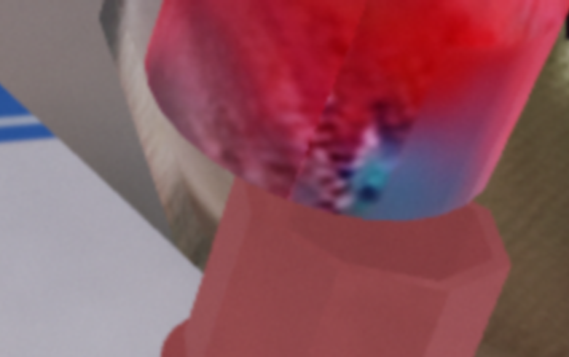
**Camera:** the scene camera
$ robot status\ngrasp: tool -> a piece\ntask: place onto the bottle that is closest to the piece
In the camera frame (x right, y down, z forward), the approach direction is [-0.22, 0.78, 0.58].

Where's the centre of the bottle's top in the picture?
(374, 212)
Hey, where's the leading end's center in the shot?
(318, 110)
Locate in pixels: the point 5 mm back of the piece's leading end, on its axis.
(339, 57)
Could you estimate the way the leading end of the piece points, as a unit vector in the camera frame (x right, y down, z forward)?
[-0.23, 0.70, 0.68]
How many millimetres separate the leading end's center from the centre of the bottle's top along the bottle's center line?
8 mm
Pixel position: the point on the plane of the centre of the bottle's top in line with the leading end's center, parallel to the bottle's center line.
(286, 202)
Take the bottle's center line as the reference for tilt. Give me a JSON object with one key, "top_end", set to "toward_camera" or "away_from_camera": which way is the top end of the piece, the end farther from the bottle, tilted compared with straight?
{"top_end": "toward_camera"}
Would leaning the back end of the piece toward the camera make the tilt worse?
Yes
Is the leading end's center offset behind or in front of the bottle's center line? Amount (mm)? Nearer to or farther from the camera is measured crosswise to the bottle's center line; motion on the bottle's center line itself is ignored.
In front, 3 mm
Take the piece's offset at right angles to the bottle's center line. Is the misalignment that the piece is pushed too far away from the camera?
No
